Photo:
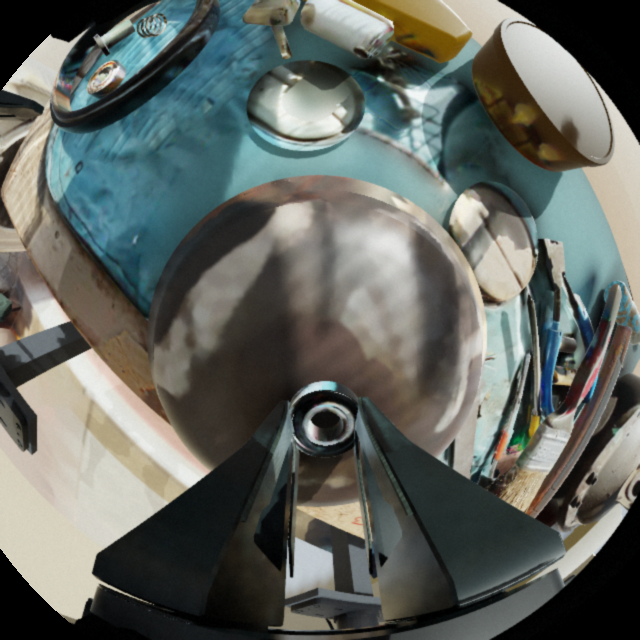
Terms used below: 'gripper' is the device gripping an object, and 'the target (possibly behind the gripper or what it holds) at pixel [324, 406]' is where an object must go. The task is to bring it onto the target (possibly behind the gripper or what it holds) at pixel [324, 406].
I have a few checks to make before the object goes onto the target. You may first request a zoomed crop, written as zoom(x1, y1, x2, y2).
zoom(160, 250, 460, 550)
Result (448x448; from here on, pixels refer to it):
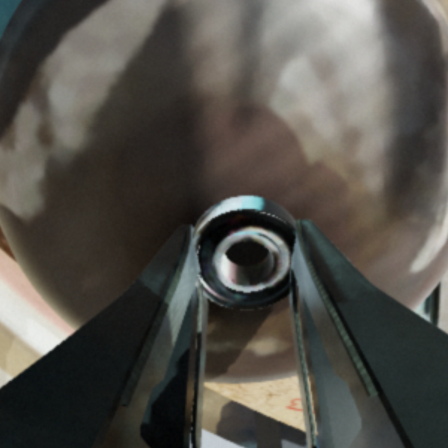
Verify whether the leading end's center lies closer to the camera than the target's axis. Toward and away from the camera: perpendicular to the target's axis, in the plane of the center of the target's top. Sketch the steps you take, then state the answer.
Leading end at (246,246), target at (245,234)
Gap along the axis ≈ 3.6 mm
Pushed straight on, it lands at (245,238)
Its miss has a component of 4.5 px farther from the camera
Scale that way ≈ 3.23 px/mm
Offset = 4.5 / 3.23 = 1.4 mm
Answer: No
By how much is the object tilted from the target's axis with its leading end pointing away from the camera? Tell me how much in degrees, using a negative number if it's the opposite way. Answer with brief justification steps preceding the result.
If it were straight, the object would be seen about 33° from end-on
It's seen about 28° from end-on
Its rear end leans 33 - 28 = 5° closer to the camera, so its leading end points farther from the camera
Answer: 5
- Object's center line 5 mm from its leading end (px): (247,255)
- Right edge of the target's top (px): (387,218)
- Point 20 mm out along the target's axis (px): (248,281)
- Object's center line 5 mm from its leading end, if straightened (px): (247,257)
